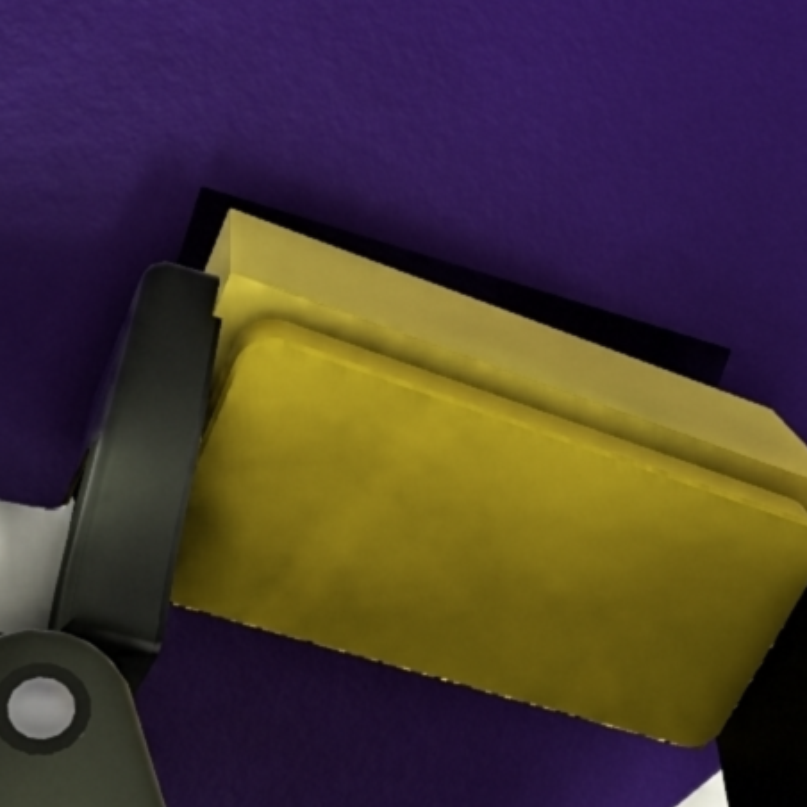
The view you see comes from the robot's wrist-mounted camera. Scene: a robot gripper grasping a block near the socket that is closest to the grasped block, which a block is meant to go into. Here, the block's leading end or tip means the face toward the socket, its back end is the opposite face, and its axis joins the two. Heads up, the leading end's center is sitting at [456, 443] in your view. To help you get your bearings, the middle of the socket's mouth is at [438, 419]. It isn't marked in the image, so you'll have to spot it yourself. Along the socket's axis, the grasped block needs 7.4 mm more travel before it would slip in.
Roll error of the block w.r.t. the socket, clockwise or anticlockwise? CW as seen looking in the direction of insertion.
clockwise
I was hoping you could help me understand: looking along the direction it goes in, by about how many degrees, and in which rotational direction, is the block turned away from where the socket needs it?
3° clockwise
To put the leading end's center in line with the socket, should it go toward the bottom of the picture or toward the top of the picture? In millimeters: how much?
0.4 mm up
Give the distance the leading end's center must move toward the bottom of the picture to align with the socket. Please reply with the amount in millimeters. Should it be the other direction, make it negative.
-0.4
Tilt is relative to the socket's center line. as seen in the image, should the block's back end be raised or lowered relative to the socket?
it should be raised.
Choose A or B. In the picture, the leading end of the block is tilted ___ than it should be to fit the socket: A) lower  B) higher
B
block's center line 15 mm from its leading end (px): [483, 514]
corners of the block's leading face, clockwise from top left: [229, 207], [772, 409], [644, 639], [120, 480]
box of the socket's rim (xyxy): [102, 186, 731, 611]
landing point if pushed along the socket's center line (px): [435, 422]
